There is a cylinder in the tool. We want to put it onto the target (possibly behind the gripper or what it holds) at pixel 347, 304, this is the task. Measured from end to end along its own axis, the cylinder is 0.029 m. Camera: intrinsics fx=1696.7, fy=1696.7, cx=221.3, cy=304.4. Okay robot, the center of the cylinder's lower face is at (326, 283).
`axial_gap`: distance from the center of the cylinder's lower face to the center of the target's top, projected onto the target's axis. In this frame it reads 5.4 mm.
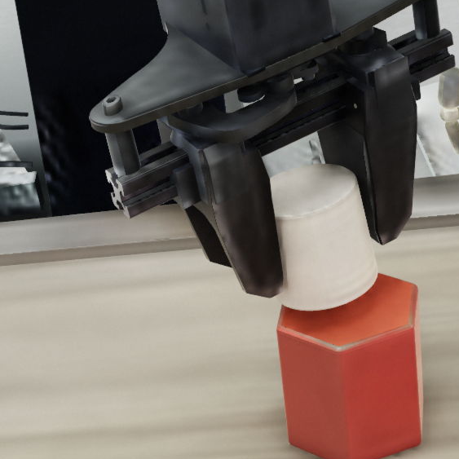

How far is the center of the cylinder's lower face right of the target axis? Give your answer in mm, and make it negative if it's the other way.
-5
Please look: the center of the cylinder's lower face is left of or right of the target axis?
left
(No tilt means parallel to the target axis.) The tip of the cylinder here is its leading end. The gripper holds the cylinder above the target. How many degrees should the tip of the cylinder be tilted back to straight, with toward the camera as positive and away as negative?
-1.7°
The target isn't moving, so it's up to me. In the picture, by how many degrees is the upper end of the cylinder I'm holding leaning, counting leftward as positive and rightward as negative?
7.7°
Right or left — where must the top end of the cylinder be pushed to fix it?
It must be pushed to the right.
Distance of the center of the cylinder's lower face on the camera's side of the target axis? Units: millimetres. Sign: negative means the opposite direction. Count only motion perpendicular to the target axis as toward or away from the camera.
-3
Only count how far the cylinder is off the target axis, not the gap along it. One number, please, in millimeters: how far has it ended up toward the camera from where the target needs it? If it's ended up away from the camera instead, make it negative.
-3 mm
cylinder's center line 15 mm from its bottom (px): (314, 235)
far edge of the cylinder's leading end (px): (324, 257)
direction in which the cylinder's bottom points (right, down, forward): [0.24, 0.84, 0.49]
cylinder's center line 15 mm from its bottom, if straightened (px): (322, 235)
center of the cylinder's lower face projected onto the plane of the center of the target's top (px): (327, 300)
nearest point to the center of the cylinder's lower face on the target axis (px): (346, 287)
